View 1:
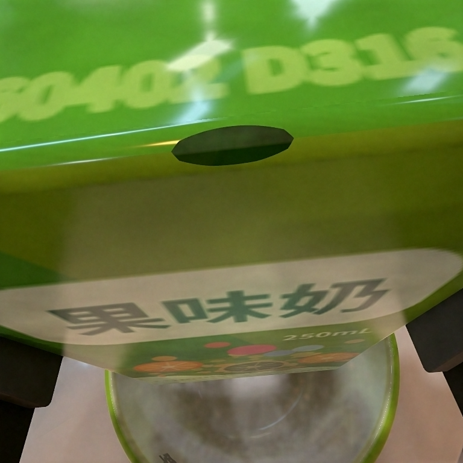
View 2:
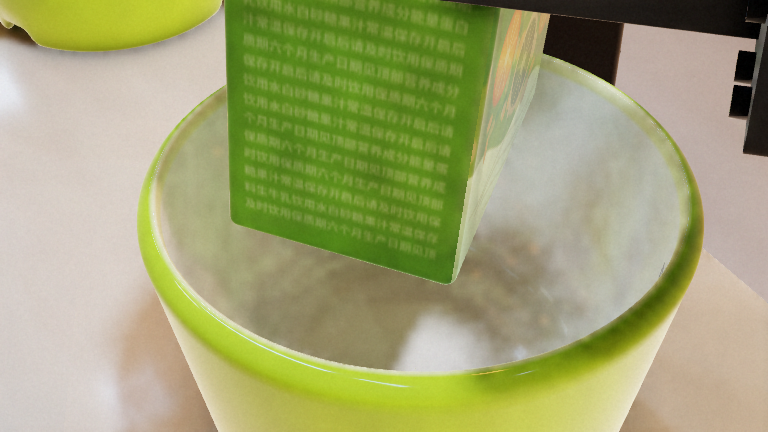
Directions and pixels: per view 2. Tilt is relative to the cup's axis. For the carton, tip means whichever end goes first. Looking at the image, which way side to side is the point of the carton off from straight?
Left
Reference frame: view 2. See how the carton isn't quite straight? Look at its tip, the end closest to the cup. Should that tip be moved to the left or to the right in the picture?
Right
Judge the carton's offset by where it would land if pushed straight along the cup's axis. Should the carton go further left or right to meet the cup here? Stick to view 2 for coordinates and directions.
right
